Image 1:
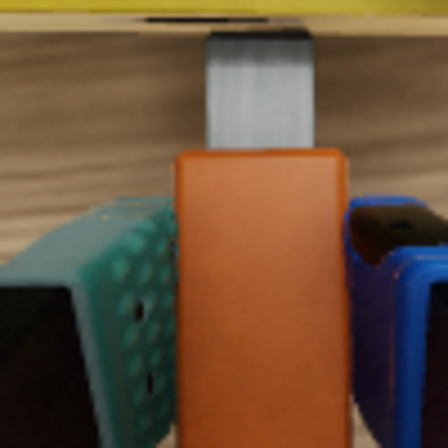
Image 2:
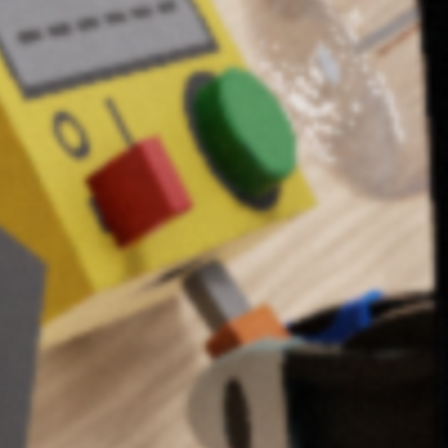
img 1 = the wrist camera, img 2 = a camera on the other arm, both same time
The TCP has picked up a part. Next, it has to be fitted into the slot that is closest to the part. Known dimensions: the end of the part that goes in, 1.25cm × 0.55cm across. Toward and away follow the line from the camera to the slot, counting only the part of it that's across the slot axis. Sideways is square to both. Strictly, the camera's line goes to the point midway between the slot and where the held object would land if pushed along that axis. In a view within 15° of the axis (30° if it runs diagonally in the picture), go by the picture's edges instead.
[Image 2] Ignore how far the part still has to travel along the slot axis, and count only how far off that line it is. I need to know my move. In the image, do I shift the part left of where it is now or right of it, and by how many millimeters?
Left of it, 5.8 mm
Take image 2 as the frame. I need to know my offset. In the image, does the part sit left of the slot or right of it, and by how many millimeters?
Right of it, 5.8 mm
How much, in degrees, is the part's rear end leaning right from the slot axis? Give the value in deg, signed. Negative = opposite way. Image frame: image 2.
9
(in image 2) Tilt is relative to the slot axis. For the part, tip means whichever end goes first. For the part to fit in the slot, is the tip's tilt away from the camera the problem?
Yes
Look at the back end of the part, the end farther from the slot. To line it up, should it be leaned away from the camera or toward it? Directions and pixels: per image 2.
Away
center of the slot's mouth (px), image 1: [202, 20]
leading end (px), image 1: [260, 32]
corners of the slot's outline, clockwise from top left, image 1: [135, 18], [262, 19], [265, 23], [147, 22]
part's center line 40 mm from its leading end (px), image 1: [265, 373]
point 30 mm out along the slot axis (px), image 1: [205, 266]
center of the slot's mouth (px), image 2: [171, 275]
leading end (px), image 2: [197, 269]
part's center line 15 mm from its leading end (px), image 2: [236, 327]
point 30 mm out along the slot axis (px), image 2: [231, 404]
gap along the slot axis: 1.4 mm
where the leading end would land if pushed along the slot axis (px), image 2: [194, 263]
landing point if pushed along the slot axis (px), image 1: [260, 20]
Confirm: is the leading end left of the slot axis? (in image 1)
no
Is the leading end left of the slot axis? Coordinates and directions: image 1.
no
